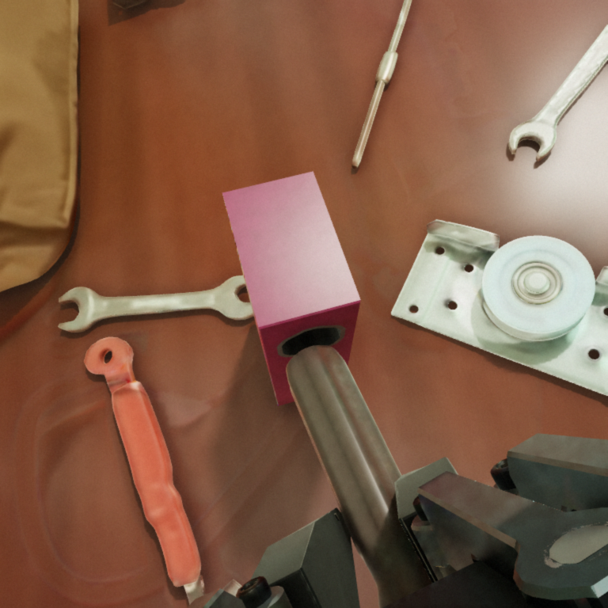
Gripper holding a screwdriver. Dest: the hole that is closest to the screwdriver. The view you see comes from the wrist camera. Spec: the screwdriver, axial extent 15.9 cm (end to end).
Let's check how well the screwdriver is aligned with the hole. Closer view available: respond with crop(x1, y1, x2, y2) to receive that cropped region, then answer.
crop(170, 288, 490, 608)
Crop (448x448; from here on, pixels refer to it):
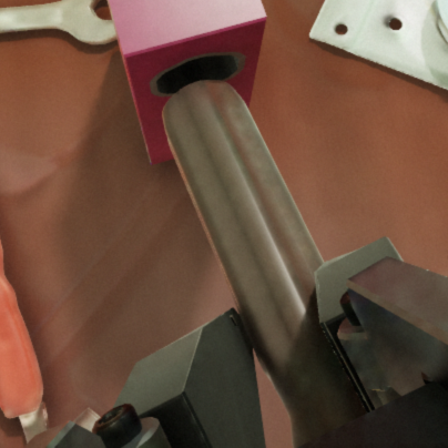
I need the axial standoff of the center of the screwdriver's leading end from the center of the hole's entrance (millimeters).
6 mm
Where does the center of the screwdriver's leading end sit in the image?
(194, 96)
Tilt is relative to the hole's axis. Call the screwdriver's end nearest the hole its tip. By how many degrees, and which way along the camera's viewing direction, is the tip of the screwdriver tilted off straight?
16° away from the camera
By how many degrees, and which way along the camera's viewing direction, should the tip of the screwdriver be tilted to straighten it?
16° toward the camera
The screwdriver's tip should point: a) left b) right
b
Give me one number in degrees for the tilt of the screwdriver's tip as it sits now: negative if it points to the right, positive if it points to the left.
+6°
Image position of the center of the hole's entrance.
(197, 75)
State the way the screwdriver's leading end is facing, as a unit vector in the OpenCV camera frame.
[-0.34, -0.69, 0.64]
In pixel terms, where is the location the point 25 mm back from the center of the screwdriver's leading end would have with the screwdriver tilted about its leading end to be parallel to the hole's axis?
(224, 197)
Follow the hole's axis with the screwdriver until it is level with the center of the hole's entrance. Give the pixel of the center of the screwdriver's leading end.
(187, 74)
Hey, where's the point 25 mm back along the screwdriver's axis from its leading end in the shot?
(233, 183)
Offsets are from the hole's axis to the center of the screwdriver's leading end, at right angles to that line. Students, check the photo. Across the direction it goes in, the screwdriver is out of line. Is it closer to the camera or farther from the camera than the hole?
Closer
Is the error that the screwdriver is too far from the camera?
No
